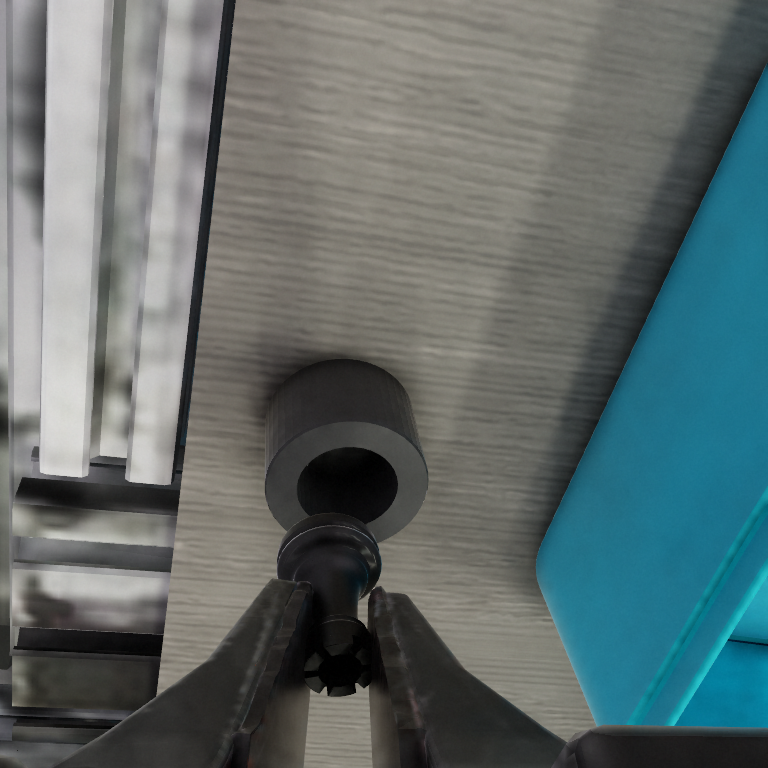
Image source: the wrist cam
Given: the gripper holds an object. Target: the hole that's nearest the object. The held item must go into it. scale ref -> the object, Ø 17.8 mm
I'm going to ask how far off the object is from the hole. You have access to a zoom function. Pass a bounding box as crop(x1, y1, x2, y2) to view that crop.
crop(130, 398, 500, 768)
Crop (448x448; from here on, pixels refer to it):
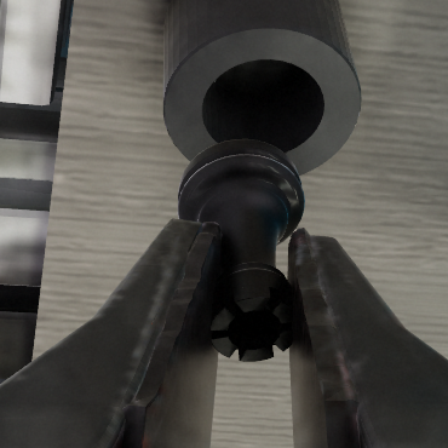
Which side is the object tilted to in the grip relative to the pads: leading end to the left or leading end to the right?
Left
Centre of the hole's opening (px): (263, 109)
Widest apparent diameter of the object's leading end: 122 px
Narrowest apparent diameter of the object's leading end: 94 px
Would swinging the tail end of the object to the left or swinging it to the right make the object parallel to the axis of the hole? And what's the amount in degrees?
Left, 1°
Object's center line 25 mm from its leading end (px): (253, 316)
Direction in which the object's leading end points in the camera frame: [-0.12, -0.49, 0.86]
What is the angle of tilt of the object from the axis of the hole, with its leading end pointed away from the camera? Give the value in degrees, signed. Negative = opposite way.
2
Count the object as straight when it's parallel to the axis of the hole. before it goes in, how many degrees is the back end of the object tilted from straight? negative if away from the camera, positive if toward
+2°
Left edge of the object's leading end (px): (178, 192)
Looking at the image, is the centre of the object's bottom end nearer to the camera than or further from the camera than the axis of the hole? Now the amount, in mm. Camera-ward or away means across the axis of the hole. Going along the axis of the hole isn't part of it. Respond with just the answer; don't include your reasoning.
0 mm
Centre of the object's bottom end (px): (239, 185)
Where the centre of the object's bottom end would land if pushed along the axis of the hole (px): (233, 112)
